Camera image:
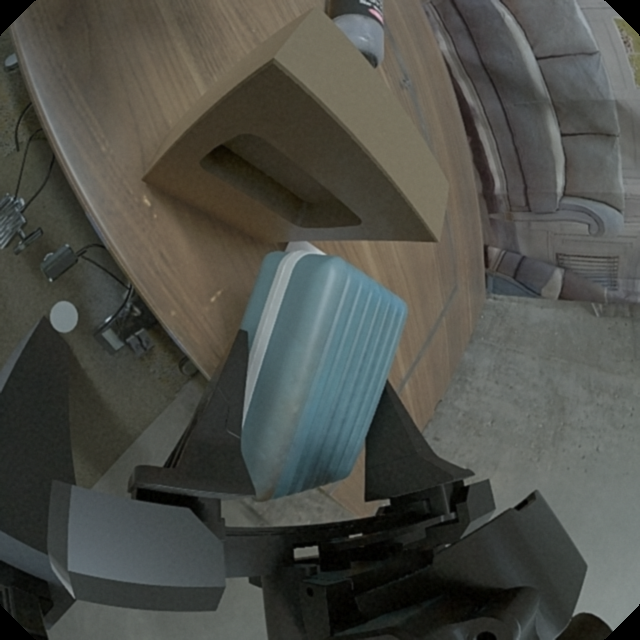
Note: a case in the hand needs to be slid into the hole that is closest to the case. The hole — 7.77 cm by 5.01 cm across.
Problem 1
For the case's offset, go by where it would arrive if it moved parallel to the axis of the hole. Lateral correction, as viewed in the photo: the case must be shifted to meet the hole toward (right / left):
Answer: Left

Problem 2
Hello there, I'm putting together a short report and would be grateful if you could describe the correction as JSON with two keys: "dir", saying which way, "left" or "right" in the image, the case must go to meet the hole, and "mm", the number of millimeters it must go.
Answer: {"dir": "left", "mm": 42.5}

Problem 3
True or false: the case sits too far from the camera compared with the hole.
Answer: True

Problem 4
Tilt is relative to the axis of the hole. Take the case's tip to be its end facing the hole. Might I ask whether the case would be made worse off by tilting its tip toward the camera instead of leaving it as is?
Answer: Yes
